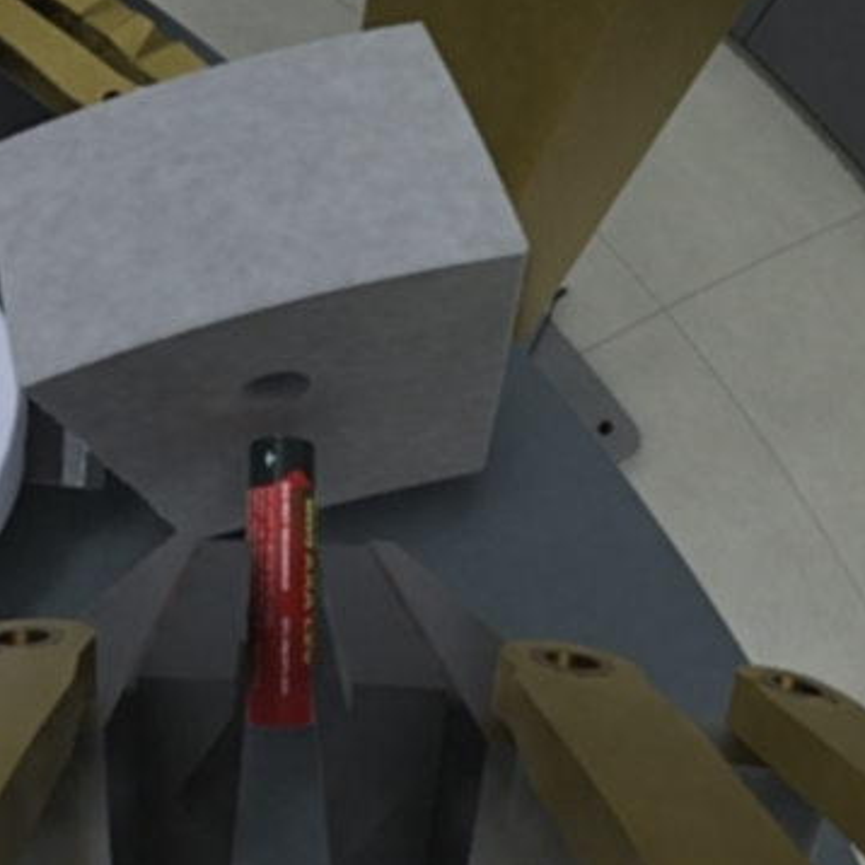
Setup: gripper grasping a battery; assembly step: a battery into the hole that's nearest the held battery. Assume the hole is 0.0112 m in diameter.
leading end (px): (281, 437)
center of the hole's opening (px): (273, 390)
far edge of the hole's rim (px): (277, 405)
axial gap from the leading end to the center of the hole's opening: 4.3 mm
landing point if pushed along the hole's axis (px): (275, 412)
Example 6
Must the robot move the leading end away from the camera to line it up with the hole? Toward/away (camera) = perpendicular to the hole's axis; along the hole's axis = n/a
no
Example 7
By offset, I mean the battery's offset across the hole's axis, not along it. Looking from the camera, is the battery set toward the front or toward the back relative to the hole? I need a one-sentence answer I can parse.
It is set toward the back.
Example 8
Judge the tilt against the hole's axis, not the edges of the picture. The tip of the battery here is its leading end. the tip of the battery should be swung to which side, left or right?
left
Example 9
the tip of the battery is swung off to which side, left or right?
right
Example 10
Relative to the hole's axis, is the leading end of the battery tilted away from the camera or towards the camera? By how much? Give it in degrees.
9.1° towards
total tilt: 16.8°
